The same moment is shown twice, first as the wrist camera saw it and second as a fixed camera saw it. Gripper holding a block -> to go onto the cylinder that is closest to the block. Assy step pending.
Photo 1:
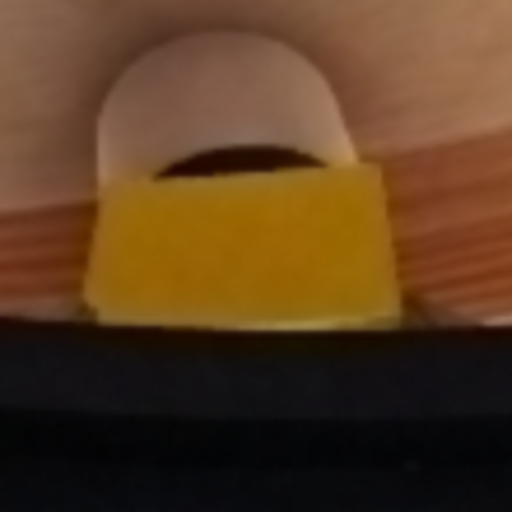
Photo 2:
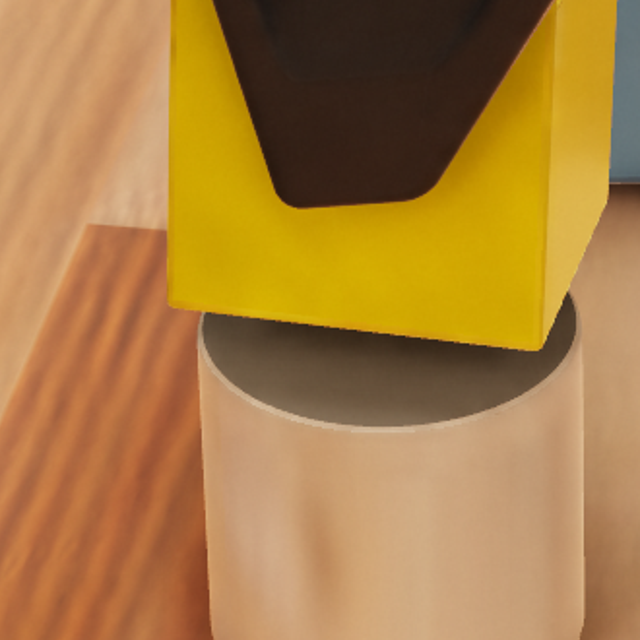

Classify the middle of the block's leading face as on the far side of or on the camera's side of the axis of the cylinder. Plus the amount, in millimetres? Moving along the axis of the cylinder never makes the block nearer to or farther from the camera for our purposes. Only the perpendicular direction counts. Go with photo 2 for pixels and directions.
0.5 mm to the camera's side
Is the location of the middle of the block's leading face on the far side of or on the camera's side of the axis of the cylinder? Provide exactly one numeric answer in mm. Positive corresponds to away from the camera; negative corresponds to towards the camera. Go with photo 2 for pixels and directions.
-0.5
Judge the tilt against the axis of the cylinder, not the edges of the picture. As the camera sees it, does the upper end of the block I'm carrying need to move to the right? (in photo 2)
No
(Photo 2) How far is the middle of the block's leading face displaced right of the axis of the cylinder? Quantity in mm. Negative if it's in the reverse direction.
0.3
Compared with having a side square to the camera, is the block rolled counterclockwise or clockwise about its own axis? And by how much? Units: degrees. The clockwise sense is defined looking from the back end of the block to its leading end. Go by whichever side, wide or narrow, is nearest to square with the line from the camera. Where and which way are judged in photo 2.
12 deg clockwise
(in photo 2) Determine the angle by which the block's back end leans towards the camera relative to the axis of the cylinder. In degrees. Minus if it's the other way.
-6
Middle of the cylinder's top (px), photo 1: (244,256)
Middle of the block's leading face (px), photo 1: (254,284)
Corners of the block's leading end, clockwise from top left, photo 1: (101,180), (379,159), (398,376), (137,395)
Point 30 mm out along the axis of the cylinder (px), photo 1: (279,420)
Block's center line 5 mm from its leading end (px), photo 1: (254,310)
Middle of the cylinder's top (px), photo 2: (389,321)
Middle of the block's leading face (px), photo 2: (392,255)
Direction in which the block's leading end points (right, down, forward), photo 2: [-0.07, 0.89, 0.45]
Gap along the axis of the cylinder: 6.5 mm
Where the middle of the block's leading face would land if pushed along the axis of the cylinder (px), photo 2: (393,325)
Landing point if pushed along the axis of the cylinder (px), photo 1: (247,253)
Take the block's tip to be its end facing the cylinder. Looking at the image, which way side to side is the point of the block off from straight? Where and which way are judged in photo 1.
Right
